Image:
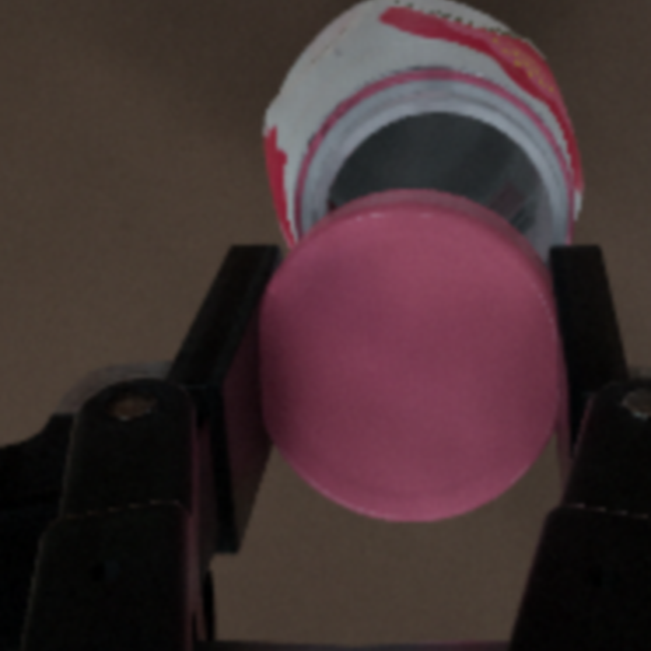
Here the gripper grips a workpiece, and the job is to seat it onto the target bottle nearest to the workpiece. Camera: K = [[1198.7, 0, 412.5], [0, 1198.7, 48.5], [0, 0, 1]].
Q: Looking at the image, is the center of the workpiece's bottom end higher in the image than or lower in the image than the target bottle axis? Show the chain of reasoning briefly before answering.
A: Leading end at [413, 340], target bottle at [438, 226]
Gap along the axis ≈ 2.4 mm
Pushed straight on, it lands at [412, 335]
Its miss has a component of 109.0 px down in the image
Scale that way ≈ 7.4 px/mm
Offset = 109.0 / 7.4 = 14.7 mm
Answer: Lower

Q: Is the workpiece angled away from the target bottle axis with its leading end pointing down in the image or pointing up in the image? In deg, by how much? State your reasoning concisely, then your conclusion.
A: Leading end at [413, 340]
10 mm back along its center line: [408, 360]
If it were straight, that would be at [415, 362]
The difference has a component of 2.1 px up in the image
At about 7.99 px/mm, that's 2.1 / 7.99 = 0.3 mm
Its back end leans asin(0.3 / 10) = 2° that way, so its leading end points down in the image
Answer: Down, 2°

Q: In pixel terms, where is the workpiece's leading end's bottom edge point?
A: [413, 492]

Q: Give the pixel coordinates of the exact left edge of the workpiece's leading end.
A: [262, 338]

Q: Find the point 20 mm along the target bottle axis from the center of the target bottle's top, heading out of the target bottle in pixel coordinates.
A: [446, 257]

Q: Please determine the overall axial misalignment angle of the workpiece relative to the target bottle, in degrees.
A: 5°
